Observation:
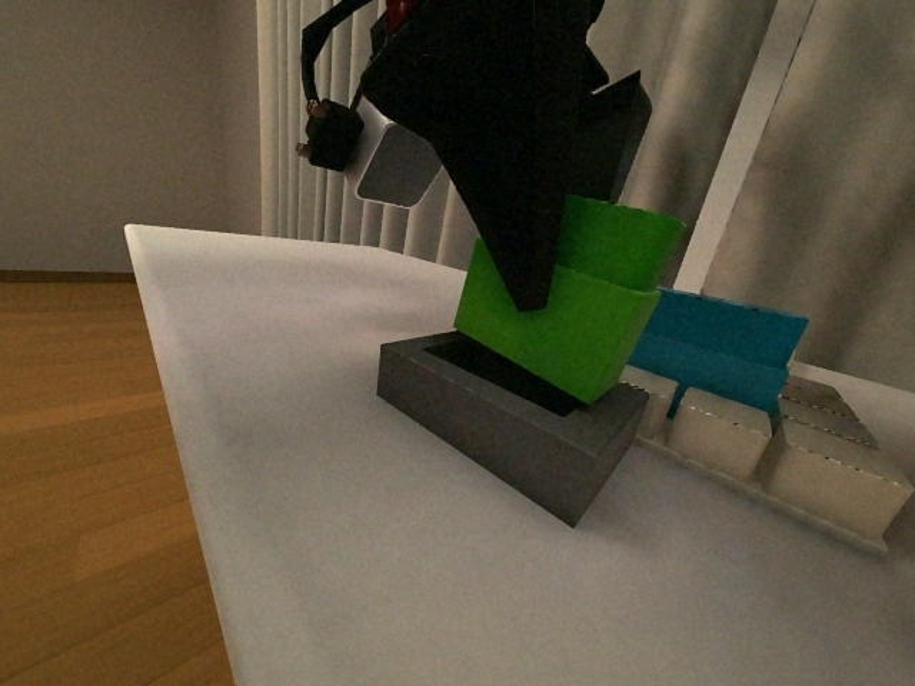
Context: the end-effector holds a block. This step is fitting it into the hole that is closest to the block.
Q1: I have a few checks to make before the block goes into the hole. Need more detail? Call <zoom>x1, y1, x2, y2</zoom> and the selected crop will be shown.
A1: <zoom>350, 110, 720, 480</zoom>
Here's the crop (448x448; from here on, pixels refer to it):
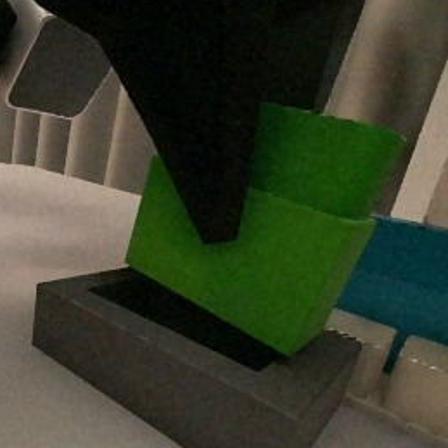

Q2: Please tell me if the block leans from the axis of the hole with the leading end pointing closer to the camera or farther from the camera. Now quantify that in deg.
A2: farther, 3°

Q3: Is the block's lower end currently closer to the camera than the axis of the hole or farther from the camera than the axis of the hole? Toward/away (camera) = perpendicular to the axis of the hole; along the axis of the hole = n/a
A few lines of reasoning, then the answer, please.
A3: Leading end at (218, 295), hole at (188, 313)
Gap along the axis ≈ 7.5 mm
Pushed straight in, it lands at (213, 316)
Its miss has a component of 2.9 px farther from the camera
Scale that way ≈ 1.06 px/mm
Offset = 2.9 / 1.06 = 2.7 mm
Final answer: farther

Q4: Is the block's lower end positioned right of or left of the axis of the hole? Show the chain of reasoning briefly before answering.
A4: Leading end at (218, 295), hole at (188, 313)
Gap along the axis ≈ 7.5 mm
Pushed straight in, it lands at (213, 316)
Its miss has a component of 25.1 px right
Scale that way ≈ 3.03 px/mm
Offset = 25.1 / 3.03 = 8.3 mm
Final answer: right

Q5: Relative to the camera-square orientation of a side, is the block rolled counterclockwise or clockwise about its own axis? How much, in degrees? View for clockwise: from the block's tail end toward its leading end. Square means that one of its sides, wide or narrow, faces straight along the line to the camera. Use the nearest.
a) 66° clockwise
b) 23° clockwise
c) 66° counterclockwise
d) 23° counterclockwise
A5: b
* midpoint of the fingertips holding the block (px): (250, 240)
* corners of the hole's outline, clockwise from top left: (85, 289), (144, 276), (301, 340), (258, 372)
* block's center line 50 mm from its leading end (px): (276, 141)
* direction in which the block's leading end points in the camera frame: [-0.25, 0.89, 0.38]
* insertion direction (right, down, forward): [-0.15, 0.94, 0.31]
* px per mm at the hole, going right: 3.0
